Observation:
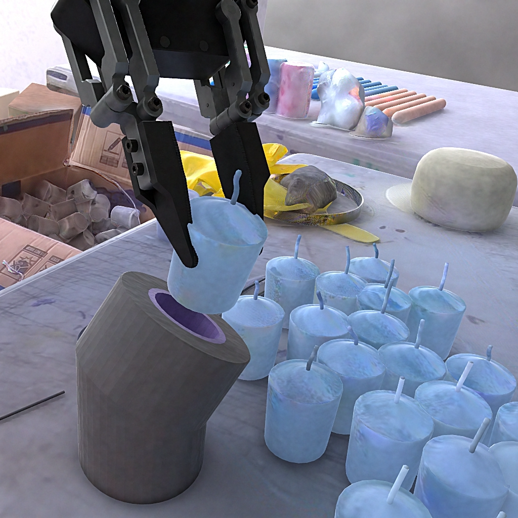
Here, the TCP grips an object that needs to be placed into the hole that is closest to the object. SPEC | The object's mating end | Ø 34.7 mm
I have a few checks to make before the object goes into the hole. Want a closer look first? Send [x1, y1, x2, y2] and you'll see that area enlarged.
[110, 100, 340, 330]
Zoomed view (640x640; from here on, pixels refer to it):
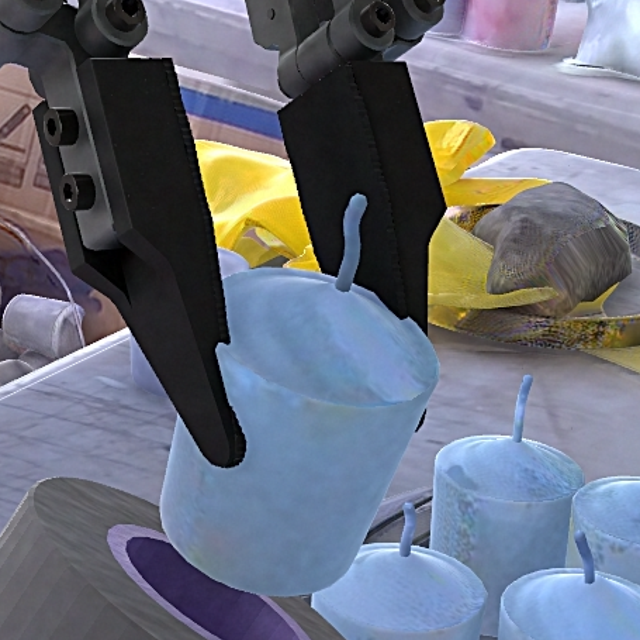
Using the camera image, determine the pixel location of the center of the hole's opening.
[216, 599]
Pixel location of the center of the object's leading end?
[256, 533]
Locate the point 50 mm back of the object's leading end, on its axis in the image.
[340, 281]
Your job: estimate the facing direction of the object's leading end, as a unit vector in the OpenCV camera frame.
[-0.30, 0.78, 0.55]
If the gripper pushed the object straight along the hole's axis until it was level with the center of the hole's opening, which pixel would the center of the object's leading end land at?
[211, 599]
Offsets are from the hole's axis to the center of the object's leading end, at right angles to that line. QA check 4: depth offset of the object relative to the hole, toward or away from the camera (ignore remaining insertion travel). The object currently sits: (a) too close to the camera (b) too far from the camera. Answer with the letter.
a
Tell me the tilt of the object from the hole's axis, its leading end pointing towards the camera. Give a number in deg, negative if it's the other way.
-26
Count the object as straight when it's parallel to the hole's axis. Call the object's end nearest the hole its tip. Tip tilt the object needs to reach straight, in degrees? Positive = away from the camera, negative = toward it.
-26°
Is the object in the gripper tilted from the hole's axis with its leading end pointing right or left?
Right
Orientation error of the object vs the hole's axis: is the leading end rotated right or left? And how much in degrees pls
Right, 12°
